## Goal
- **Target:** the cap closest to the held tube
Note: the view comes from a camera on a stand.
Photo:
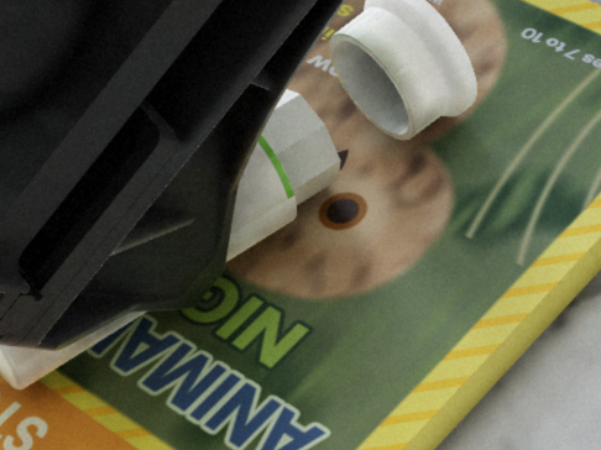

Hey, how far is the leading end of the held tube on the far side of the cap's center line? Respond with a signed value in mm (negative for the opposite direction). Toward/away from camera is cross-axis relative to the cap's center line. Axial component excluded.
+4.5

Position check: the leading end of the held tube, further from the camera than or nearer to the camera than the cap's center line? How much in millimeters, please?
Further, 4.5 mm

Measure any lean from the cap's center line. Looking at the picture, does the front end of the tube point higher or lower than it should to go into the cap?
lower

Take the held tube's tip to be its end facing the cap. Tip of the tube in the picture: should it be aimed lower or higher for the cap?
higher

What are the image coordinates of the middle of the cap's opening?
(370, 87)

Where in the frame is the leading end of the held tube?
(310, 133)

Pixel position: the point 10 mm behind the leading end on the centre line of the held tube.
(273, 156)

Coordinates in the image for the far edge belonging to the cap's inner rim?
(354, 99)

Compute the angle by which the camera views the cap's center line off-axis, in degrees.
68.8°

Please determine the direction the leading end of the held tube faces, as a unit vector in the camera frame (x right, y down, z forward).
[0.79, -0.52, 0.32]

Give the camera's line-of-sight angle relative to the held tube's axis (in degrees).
71.1°

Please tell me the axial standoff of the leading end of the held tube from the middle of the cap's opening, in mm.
16.4 mm

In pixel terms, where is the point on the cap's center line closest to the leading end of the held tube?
(315, 129)

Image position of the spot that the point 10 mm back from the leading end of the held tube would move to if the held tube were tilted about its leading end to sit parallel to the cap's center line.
(276, 159)

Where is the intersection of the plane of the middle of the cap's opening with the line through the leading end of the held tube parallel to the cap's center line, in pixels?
(365, 92)

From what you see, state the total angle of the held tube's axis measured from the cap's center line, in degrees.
5.5°
